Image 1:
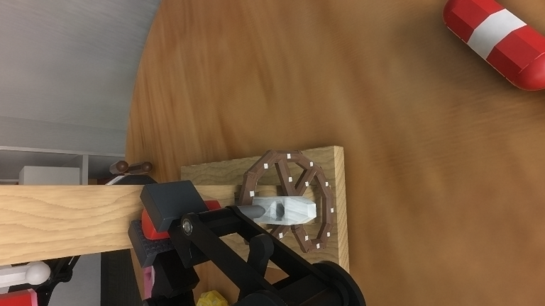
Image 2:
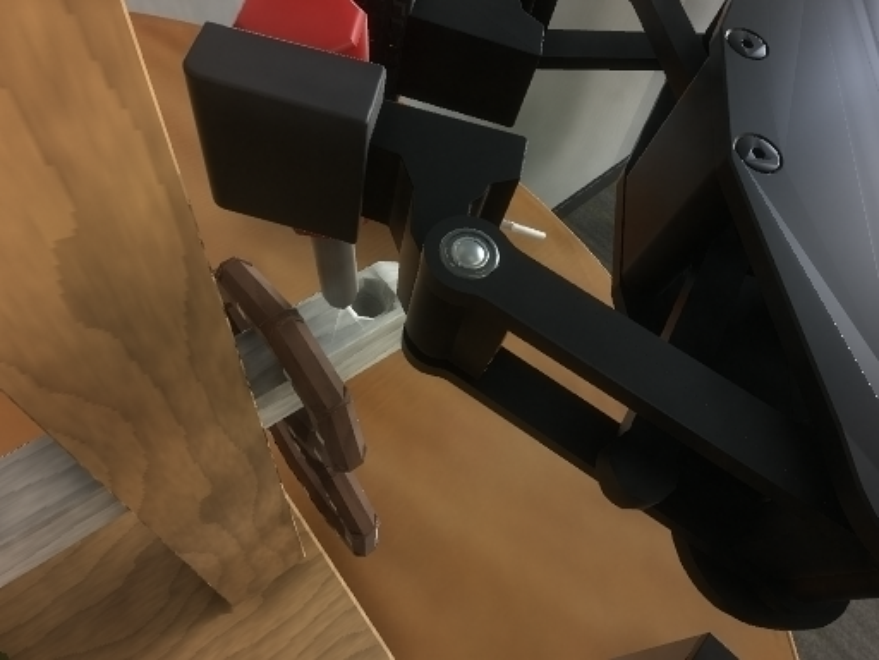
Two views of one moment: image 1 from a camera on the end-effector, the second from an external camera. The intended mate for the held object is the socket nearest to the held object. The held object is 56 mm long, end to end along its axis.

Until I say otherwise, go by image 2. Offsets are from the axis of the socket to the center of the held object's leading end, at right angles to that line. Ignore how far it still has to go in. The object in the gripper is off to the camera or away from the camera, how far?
To the camera, 3.3 mm.
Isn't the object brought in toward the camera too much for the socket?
Yes
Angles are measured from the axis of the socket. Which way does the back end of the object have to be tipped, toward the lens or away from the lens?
Away from the lens
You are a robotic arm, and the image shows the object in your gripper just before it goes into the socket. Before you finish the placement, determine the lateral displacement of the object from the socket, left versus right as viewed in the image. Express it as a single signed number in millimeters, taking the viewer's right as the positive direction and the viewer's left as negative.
-4.9 mm
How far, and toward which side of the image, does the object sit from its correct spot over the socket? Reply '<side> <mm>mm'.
left 4.9mm
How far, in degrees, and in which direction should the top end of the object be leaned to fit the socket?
3° to the right
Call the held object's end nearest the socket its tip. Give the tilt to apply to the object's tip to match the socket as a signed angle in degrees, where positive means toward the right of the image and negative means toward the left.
-3°
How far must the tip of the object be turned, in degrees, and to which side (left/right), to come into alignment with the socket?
3 degrees, left
